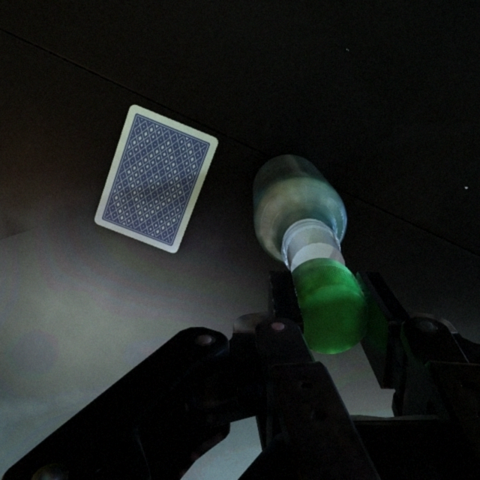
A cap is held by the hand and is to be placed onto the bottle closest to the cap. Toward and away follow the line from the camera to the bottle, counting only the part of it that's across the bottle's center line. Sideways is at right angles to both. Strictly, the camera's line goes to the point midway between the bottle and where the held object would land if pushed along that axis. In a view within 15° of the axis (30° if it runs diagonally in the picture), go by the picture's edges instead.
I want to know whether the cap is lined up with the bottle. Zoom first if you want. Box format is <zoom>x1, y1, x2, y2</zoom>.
<zoom>240, 190, 390, 340</zoom>
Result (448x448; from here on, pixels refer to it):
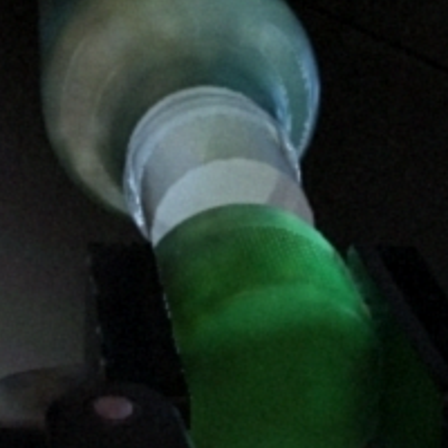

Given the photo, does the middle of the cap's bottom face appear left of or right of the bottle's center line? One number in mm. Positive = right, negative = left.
-1.9

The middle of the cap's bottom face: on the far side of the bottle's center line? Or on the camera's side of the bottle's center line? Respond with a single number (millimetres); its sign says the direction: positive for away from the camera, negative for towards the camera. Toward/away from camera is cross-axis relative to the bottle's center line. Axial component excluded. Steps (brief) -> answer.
Leading end at (238, 299), bottle at (232, 236)
Gap along the axis ≈ 14.0 mm
Pushed straight on, it lands at (224, 257)
Its miss has a component of 17.5 px away from the camera
Scale that way ≈ 7.3 px/mm
Offset = 17.5 / 7.3 = 2.4 mm
Answer: 2.4

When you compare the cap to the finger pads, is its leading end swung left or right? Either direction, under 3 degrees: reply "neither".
neither

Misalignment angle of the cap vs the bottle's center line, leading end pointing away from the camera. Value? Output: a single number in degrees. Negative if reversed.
-3

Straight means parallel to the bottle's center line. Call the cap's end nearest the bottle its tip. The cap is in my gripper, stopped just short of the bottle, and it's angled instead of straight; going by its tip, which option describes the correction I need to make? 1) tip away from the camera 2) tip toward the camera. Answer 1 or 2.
1
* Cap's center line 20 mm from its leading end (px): (268, 380)
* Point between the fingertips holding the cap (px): (245, 321)
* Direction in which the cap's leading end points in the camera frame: [-0.01, -0.33, 0.94]
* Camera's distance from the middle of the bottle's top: 18.9 cm
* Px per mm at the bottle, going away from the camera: 7.3
